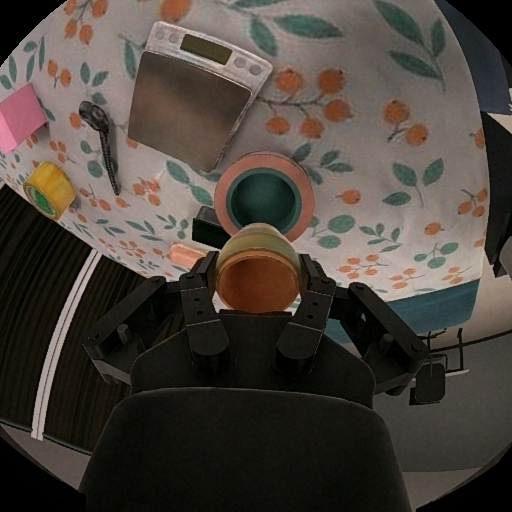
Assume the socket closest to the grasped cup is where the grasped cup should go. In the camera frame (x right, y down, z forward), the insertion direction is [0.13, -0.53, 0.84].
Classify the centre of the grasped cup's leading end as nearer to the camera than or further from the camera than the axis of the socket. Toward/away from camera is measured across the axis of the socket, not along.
Further
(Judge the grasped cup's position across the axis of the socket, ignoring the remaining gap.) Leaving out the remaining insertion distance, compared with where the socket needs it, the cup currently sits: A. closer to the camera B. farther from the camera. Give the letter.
B
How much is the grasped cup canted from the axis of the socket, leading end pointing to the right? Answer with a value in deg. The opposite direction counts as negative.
-5
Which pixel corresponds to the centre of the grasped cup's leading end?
(259, 244)
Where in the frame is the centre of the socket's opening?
(263, 205)
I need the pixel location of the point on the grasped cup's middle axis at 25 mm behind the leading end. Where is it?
(258, 261)
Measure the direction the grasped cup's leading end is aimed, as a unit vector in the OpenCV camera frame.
[0.03, -0.54, 0.84]
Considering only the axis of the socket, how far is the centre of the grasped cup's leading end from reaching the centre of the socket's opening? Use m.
Can't tell exactly from this far: roughly 0.015 to 0.035 m. A closer look would settle it.
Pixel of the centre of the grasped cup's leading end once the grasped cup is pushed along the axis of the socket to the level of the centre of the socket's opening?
(262, 230)
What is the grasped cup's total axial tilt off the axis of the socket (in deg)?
5
